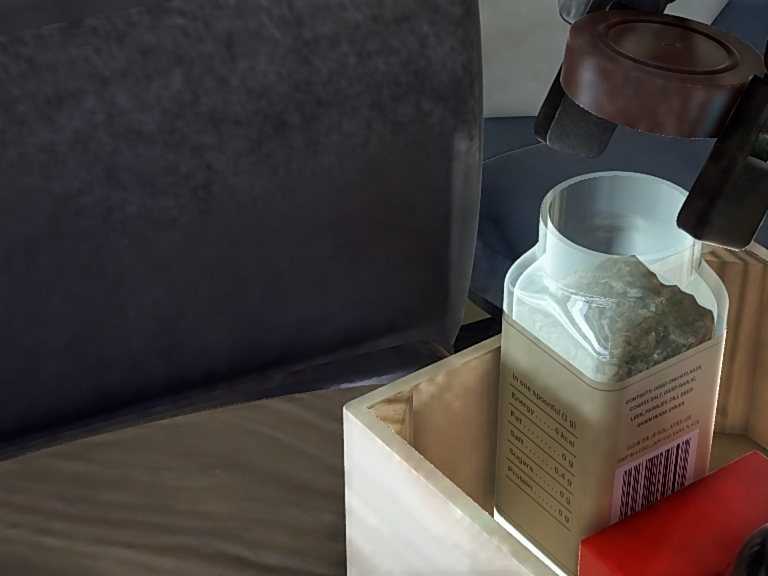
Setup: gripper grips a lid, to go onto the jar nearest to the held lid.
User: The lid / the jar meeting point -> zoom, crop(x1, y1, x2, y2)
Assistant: crop(338, 20, 768, 450)
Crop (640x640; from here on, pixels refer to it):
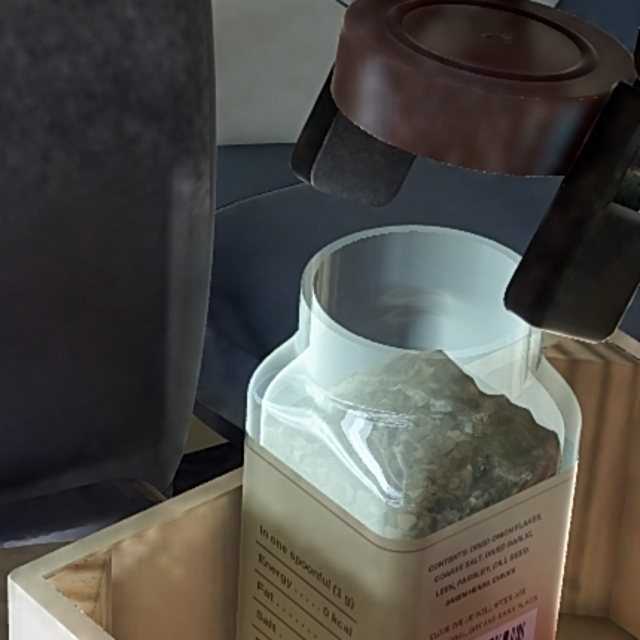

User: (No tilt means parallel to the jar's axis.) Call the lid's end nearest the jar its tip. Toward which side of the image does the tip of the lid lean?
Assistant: Left

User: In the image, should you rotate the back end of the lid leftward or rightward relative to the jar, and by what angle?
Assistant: Leftward, 7°

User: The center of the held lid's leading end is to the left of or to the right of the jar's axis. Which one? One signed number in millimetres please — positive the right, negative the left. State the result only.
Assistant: 5

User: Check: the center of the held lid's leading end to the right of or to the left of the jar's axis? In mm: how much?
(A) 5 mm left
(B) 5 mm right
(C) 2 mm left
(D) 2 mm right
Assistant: B

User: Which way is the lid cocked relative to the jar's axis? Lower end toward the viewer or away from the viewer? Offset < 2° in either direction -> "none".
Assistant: toward

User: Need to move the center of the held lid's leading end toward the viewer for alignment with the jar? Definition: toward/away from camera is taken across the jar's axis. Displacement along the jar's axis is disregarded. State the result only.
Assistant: yes

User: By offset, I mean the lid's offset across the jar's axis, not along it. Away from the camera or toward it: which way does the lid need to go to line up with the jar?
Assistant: toward
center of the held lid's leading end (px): x=474, y=114
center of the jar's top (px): x=423, y=289
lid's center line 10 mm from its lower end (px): x=488, y=53
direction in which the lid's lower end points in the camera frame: [-0.14, 0.87, 0.48]
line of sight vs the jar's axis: 57°
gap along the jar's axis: 31 mm
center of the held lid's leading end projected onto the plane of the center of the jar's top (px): x=458, y=285
